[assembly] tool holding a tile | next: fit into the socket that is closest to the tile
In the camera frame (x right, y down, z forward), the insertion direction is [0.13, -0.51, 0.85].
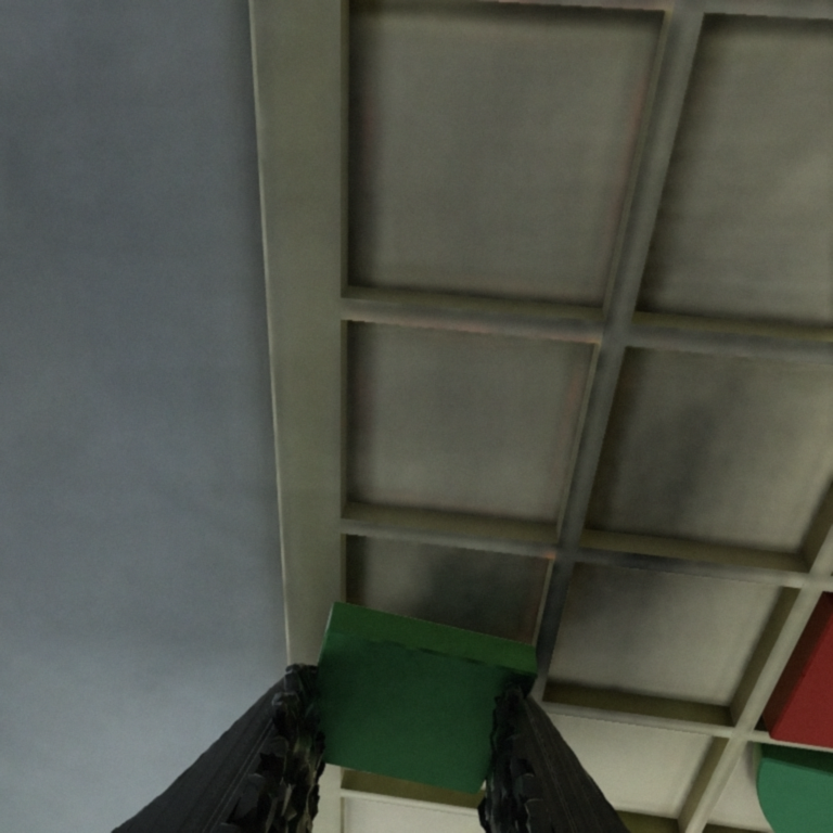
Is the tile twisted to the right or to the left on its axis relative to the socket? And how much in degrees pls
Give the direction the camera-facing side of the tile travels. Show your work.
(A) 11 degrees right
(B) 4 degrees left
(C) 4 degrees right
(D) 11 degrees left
Across its leading end, its midline runs from (316, 667) to (505, 708)
Matched to the socket, that would run from (314, 679) to (509, 696)
So it's rolled about 11° to the right
Answer: A

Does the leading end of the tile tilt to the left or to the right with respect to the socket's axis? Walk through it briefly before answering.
Leading end at (411, 687)
10 mm back along its center line: (405, 757)
If it were straight, that would be at (400, 757)
The difference has a component of 5.0 px to the right
At about 8.31 px/mm, that's 5.0 / 8.31 = 0.6 mm
Its back end leans asin(0.6 / 10) = 3° that way, so its leading end points to the left
Answer: left

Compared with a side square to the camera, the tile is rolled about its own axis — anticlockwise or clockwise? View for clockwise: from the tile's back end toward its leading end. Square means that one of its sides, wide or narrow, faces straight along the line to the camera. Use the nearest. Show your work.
Across its leading end, its midline runs from (316, 667) to (505, 708)
Square to the camera, that would run from (314, 678) to (509, 697)
So it's rolled about 10° clockwise
Answer: clockwise

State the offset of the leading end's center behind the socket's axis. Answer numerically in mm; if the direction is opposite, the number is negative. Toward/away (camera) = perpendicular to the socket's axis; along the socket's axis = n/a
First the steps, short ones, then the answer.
Leading end at (411, 687), socket at (438, 621)
Gap along the axis ≈ 7.0 mm
Pushed straight in, it lands at (418, 646)
Its miss has a component of 27.8 px away from the viewer
Scale that way ≈ 4.98 px/mm
Offset = 27.8 / 4.98 = 5.6 mm
Answer: +5.6

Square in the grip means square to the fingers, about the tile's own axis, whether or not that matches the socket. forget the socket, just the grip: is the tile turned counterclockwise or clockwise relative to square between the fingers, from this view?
clockwise

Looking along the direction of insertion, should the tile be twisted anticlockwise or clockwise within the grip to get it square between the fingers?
anticlockwise

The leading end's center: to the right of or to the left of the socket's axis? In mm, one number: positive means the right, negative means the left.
-2.3

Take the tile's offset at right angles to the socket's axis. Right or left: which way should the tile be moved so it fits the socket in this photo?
right
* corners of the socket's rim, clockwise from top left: (338, 531), (555, 558), (526, 700), (339, 673)
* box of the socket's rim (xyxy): [338, 531, 555, 700]
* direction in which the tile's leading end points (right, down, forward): [0.07, -0.51, 0.86]
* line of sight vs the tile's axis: 52 degrees
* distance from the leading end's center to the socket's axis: 6.0 mm
